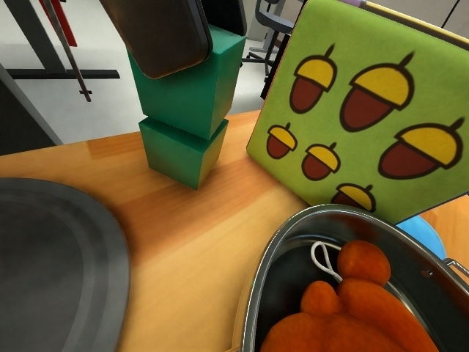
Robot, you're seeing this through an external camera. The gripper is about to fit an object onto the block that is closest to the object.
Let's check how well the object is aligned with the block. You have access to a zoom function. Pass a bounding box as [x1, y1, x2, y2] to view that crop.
[90, 50, 270, 230]
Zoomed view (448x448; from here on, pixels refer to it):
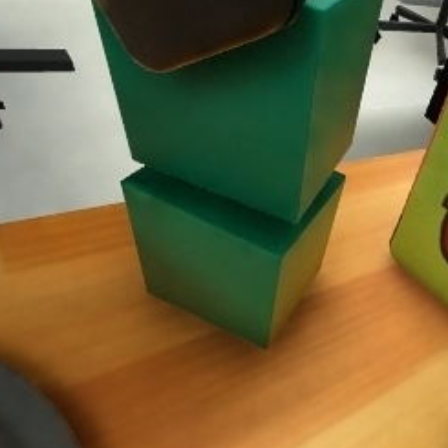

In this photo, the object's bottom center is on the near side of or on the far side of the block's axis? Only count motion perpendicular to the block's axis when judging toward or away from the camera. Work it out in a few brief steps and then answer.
Bottom at (255, 152), block at (247, 177)
Gap along the axis ≈ 2.7 mm
Pushed straight on, it lands at (254, 165)
Its miss has a component of 13.3 px to the far side
Scale that way ≈ 3.19 px/mm
Offset = 13.3 / 3.19 = 4.2 mm
=> far side

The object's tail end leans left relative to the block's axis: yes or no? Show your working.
Bottom at (255, 152)
10 mm back along its center line: (256, 97)
If it were straight, that would be at (259, 98)
The difference has a component of 2.8 px left
At about 6.33 px/mm, that's 2.8 / 6.33 = 0.4 mm
Its tail end leans asin(0.4 / 10) = 2° that way, so its bottom points right
=> yes

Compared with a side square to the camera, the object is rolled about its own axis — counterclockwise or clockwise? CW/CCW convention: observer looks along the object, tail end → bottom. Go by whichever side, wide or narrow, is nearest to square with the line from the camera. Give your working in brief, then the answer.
Across its bottom, its midline runs from (183, 124) to (327, 180)
Square to the camera, that would run from (170, 142) to (331, 161)
So it's rolled about 26° clockwise
=> clockwise

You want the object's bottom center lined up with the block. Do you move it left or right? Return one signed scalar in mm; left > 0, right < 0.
1.2

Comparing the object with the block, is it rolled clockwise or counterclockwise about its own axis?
counterclockwise

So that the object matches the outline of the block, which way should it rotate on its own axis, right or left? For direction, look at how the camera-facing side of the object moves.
left
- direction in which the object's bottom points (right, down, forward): [-0.22, 0.59, 0.77]
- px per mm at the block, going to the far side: 3.3
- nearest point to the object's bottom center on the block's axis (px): (248, 164)
